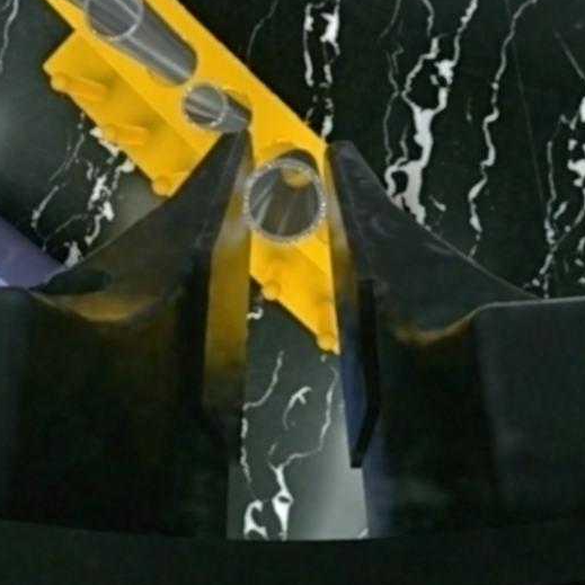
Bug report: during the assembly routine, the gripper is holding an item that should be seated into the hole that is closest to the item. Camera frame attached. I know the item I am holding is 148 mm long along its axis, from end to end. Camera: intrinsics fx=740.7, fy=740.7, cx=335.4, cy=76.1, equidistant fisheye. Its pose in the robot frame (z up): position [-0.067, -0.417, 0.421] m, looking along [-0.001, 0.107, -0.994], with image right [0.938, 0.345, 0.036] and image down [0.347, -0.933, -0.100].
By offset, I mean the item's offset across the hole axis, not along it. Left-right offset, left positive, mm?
-7 mm

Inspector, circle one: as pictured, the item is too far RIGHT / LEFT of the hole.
Right

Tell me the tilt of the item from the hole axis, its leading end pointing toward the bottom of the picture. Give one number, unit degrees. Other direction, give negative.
-1

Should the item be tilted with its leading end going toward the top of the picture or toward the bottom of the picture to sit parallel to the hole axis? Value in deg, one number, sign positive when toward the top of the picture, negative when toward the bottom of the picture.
-1

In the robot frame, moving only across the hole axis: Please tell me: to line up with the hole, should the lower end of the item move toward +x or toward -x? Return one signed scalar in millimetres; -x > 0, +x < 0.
6

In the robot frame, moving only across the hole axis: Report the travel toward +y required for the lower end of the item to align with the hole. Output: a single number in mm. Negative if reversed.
-3

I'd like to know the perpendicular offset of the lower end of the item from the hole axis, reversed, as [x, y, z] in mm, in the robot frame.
[-6.2, -2.8, 0.0]

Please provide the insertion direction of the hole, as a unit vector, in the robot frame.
[0.00, 0.00, -1.00]
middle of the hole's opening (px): (282, 167)
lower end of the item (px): (298, 167)
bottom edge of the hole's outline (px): (282, 194)
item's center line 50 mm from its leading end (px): (295, 174)
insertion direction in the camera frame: [-0.04, 0.10, 0.99]
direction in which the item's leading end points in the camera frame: [-0.03, 0.08, 1.00]

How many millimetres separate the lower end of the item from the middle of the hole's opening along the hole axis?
Unclear when looking along the axis: roughly 10 to 42 mm. A look from the side would help.
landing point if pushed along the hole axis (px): (298, 166)
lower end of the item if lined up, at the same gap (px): (280, 168)
